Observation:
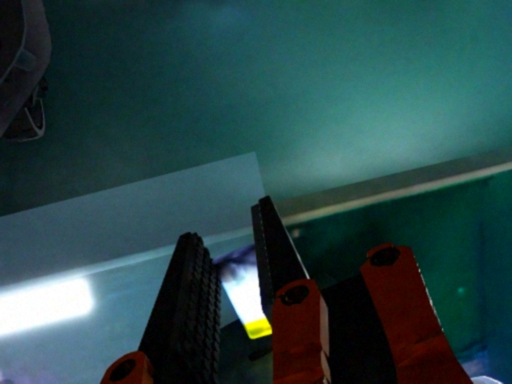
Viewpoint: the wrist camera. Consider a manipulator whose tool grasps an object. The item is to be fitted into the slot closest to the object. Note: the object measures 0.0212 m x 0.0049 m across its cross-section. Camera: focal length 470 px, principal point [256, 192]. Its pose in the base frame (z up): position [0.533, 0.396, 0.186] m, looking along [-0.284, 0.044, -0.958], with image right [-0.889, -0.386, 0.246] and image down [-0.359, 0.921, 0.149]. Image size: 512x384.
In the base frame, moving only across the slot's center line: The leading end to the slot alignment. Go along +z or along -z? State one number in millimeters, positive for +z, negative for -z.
-2.2

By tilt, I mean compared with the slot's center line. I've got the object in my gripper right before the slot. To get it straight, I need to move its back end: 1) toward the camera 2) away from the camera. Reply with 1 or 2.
1

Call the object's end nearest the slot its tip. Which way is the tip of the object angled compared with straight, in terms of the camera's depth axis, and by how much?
Toward the camera, 3.7°
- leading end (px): [277, 330]

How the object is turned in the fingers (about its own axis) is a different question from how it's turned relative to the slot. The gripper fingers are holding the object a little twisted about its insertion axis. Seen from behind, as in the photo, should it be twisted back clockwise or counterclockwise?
Counterclockwise

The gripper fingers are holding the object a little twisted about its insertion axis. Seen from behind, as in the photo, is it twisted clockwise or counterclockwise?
Clockwise
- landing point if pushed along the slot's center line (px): [283, 343]

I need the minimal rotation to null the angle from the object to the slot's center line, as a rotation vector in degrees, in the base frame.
[-3, -3, -1]

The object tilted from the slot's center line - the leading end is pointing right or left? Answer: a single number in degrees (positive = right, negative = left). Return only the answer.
1.2
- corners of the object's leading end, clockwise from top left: [253, 334], [304, 319], [302, 327], [249, 341]

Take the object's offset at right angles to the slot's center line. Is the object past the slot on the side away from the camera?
No

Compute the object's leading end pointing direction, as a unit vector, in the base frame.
[-0.75, 0.66, 0.07]
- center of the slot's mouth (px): [275, 344]
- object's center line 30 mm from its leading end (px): [240, 258]

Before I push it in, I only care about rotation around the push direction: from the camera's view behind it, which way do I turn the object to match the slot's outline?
Counterclockwise

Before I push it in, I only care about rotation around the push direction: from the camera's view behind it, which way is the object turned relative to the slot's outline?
Clockwise

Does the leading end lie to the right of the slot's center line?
yes

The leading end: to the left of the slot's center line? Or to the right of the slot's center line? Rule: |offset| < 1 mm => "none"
right
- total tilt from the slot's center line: 3.9 degrees
